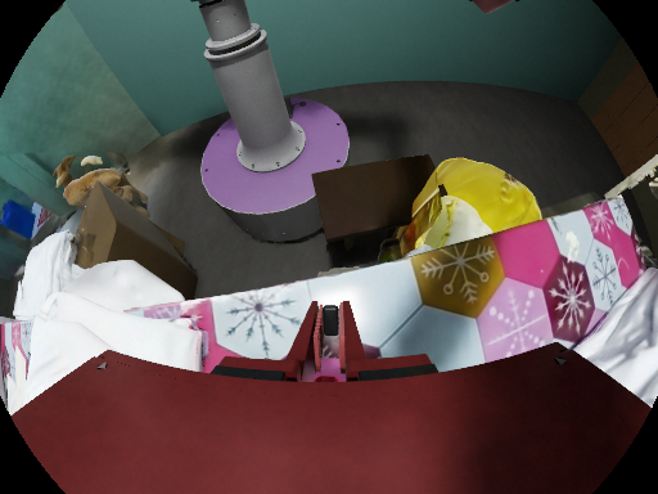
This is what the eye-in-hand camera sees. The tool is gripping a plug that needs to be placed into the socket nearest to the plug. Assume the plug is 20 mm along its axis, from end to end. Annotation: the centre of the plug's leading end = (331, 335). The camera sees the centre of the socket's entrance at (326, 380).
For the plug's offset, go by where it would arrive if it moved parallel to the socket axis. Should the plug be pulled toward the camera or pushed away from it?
pulled
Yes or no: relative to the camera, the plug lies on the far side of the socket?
Yes
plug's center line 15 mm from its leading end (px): (330, 312)
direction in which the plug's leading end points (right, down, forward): [0.04, 0.99, 0.11]
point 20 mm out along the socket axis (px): (324, 355)
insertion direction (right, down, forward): [0.04, 0.99, 0.10]
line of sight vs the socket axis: 54°
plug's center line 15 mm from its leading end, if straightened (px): (330, 312)
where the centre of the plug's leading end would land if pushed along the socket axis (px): (333, 377)
